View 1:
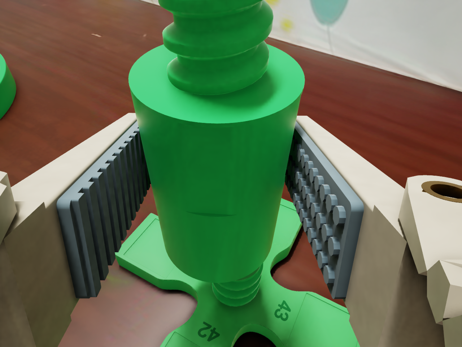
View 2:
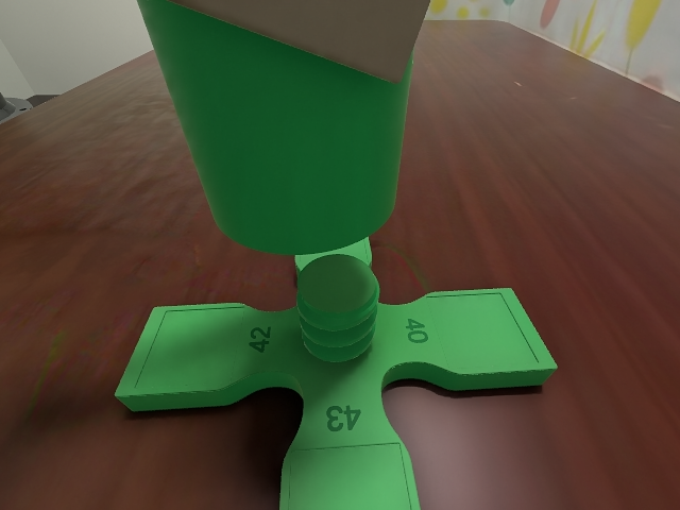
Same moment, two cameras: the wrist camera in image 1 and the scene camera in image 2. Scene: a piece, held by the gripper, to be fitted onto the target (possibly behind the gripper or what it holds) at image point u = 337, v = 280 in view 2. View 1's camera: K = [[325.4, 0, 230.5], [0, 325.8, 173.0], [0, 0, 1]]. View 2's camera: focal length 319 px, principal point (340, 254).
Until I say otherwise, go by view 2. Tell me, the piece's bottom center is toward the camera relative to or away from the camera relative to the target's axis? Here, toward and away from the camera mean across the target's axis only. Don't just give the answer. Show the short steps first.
View 2: bottom at (305, 193), target at (337, 280)
View 1: bottom at (218, 231), target at (237, 257)
Let g be the gap along the axis, d the offset away from view 2's camera, and s the offset to the right in view 2
s ≈ -6.6 mm
In view 2 it looks 20.5 mm out along the axis: 0.67 g + 0.74 d + 0.04 s = 20.5
In view 1 it looks -7.9 mm across the axis (right is positive): -0.93 d + 0.38 s = -7.9
Solving: g = 24.6 mm, d = 5.8 mm
=> away
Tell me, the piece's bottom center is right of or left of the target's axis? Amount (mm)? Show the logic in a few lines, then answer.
Bottom at (305, 193), target at (337, 280)
Gap along the axis ≈ 24.5 mm
Pushed straight on, it lands at (312, 266)
Its miss has a component of 23.6 px left
Scale that way ≈ 3.56 px/mm
Offset = 23.6 / 3.56 = 6.6 mm
=> left, 6.6 mm
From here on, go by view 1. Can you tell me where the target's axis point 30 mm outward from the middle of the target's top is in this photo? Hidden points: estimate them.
(240, 216)
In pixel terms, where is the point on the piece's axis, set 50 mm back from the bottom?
(217, 127)
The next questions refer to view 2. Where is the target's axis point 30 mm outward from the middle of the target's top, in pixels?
(334, 184)
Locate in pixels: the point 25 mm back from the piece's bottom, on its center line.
(292, 74)
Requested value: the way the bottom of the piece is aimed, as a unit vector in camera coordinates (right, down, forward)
[0.01, 0.73, 0.68]
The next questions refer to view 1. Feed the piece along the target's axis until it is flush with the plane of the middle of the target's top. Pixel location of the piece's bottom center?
(218, 263)
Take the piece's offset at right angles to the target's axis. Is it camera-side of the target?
Yes.
